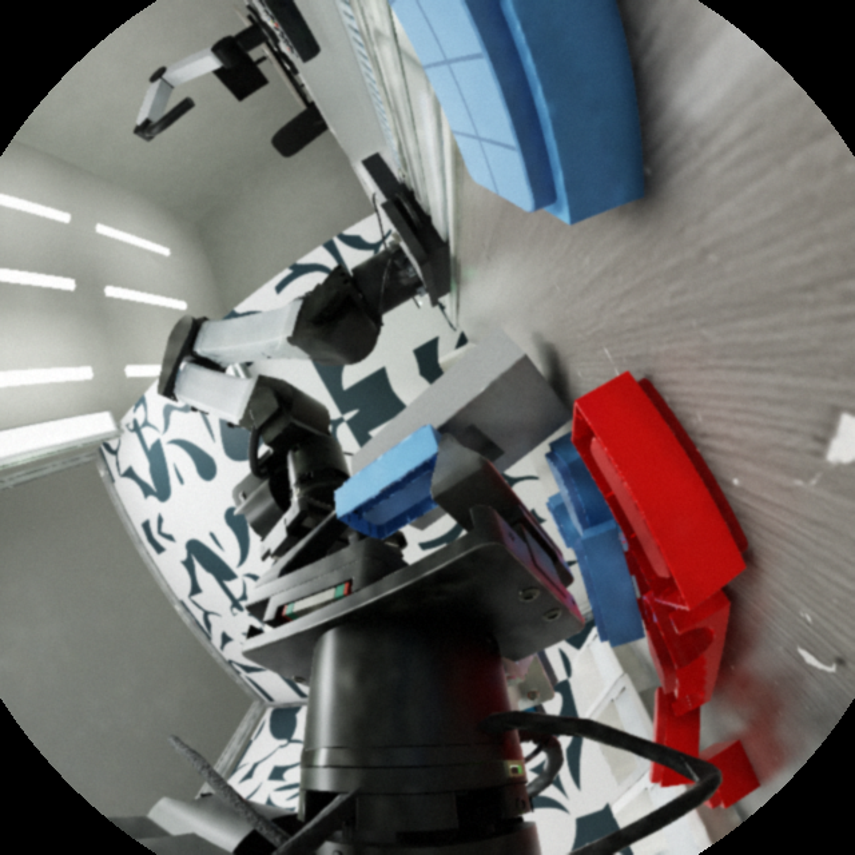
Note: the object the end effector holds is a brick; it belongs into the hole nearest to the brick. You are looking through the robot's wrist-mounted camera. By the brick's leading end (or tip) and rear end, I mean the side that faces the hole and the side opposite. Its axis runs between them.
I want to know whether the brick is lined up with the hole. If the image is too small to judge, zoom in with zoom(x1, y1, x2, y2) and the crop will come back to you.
zoom(170, 320, 570, 720)
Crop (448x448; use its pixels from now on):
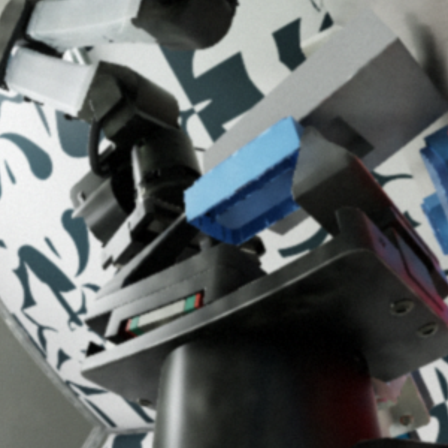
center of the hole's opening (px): (307, 171)
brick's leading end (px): (254, 164)
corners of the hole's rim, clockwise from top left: (238, 194), (337, 114), (375, 148), (282, 217)
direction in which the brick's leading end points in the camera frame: [-0.21, -0.61, 0.76]
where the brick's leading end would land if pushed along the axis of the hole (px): (253, 163)
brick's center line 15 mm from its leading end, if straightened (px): (258, 187)
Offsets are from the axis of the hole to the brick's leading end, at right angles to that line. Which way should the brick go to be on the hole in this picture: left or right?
right
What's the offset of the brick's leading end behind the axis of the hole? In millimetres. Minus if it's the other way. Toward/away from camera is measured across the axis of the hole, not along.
-15
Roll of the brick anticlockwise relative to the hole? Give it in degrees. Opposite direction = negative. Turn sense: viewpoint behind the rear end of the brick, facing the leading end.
-6
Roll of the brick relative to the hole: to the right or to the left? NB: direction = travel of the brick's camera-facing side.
right
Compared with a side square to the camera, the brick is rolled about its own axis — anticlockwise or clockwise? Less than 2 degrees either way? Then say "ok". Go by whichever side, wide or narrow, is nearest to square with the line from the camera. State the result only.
anticlockwise
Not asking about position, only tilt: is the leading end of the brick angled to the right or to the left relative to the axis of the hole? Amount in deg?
1 degree left
